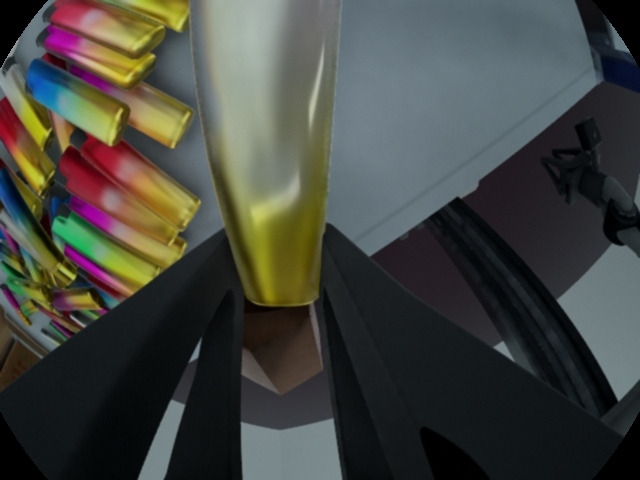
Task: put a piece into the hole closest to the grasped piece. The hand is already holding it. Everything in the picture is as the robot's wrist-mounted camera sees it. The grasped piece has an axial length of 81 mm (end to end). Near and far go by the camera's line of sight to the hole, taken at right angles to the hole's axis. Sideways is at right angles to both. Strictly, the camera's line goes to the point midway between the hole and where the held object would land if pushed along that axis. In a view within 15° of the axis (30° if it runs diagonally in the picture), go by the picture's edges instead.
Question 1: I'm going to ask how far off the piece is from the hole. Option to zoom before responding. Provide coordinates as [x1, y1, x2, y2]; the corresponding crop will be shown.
[160, 0, 550, 390]
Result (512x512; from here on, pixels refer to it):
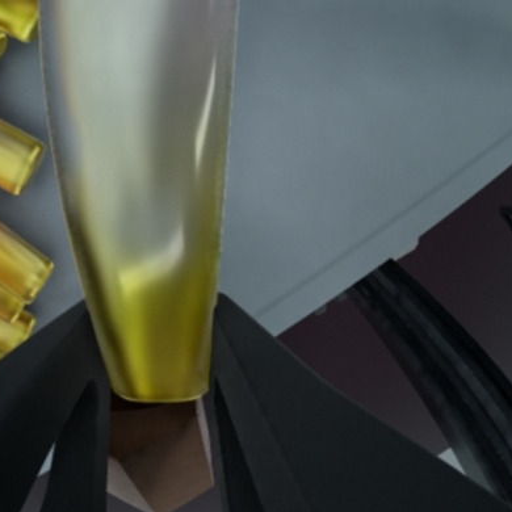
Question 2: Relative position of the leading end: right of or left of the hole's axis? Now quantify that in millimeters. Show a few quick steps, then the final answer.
Leading end at (161, 385), hole at (126, 390)
Gap along the axis ≈ 3.9 mm
Pushed straight in, it lands at (165, 396)
Its miss has a component of 34.6 px right
Scale that way ≈ 4.3 px/mm
Offset = 34.6 / 4.3 = 8.0 mm
Answer: Right, 8.0 mm
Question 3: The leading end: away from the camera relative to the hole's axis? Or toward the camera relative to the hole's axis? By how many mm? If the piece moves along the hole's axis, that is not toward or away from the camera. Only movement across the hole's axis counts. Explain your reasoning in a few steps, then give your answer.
Leading end at (161, 385), hole at (126, 390)
Gap along the axis ≈ 3.9 mm
Pushed straight in, it lands at (165, 396)
Its miss has a component of 18.5 px toward the camera
Scale that way ≈ 3.17 px/mm
Offset = 18.5 / 3.17 = 5.8 mm
Answer: Toward, 5.8 mm
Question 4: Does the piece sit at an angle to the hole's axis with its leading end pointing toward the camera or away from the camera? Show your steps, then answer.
If it were straight, the piece would be seen about 44° from end-on
It's seen about 34° from end-on
Its back end leans 44 - 34 = 10° toward the camera, so its leading end points away from the camera
Answer: Away
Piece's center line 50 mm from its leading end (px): (139, 141)
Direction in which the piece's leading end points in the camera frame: [-0.04, 0.71, 0.70]
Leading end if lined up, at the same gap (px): (121, 379)
